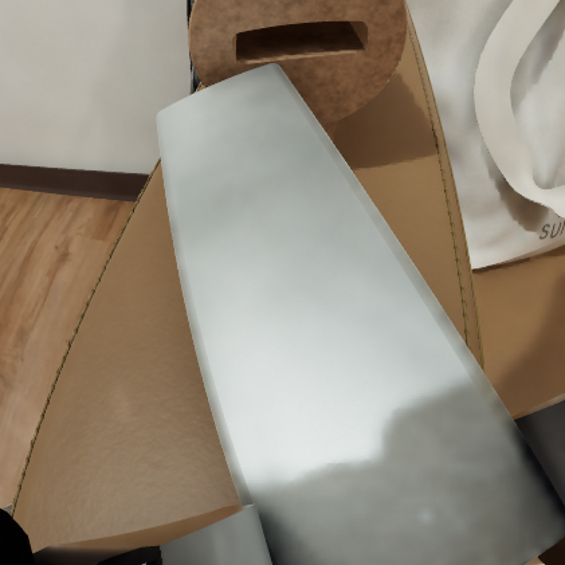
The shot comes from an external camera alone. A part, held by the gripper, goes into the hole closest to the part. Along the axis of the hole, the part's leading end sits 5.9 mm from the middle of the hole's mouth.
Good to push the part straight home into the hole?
Not yet. Swing the part's tail end 13 deg left, pivoting on its leading end. Turn it 10 deg clockwise, as seen from its tail end. Shift the part 18.3 mm right and 8.7 mm closer to the camera. Then push it straight in.

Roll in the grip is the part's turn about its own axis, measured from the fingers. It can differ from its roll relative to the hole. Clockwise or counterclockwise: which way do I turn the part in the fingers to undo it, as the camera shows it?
clockwise

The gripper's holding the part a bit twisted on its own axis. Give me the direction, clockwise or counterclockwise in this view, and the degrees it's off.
Counterclockwise, 10°
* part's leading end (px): [219, 97]
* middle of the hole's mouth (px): [301, 40]
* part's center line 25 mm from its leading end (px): [247, 171]
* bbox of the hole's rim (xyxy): [232, 20, 367, 64]
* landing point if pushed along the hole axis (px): [220, 83]
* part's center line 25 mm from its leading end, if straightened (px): [215, 178]
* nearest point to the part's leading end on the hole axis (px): [304, 52]
